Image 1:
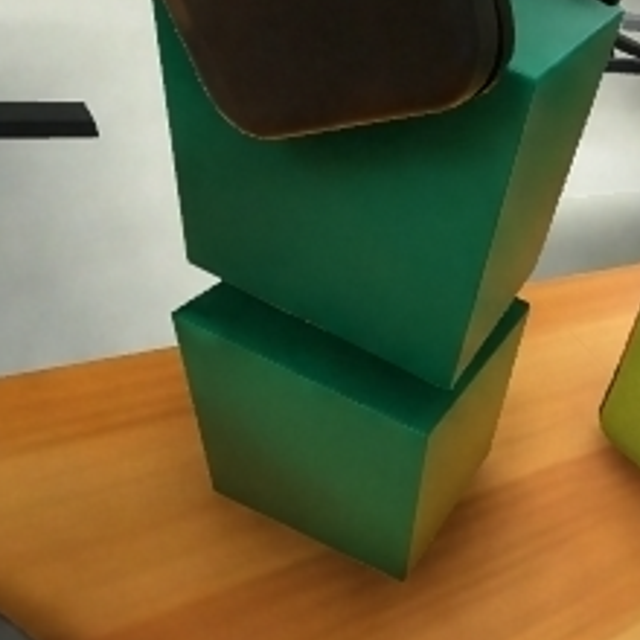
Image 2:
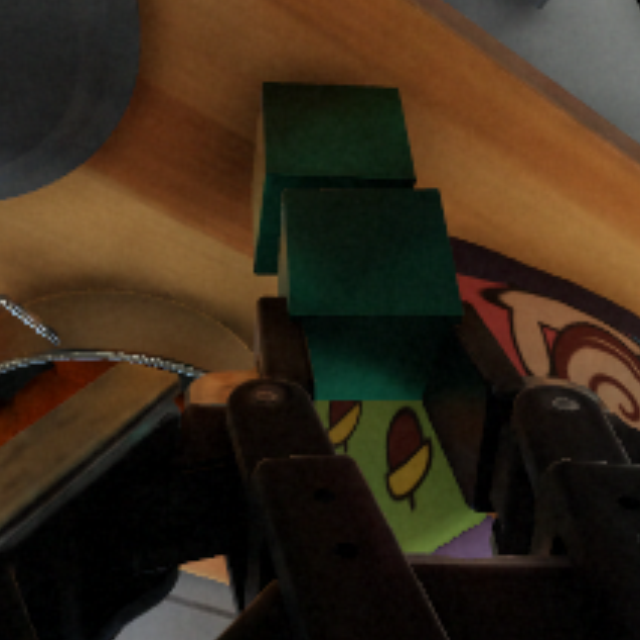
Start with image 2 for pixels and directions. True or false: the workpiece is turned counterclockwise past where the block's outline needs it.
True

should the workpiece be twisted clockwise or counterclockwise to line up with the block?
clockwise

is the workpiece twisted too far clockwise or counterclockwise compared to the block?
counterclockwise

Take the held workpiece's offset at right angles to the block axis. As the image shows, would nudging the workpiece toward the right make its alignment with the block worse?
Yes

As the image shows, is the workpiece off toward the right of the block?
Yes

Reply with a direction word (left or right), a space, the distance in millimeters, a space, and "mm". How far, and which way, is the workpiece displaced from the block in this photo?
right 4 mm

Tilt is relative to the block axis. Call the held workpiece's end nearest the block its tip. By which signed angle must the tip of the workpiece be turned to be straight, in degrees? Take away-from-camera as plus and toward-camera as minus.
+4°

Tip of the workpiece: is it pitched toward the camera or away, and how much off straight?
Toward, 4°

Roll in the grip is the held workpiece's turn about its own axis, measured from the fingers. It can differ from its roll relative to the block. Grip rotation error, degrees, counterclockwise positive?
+2°
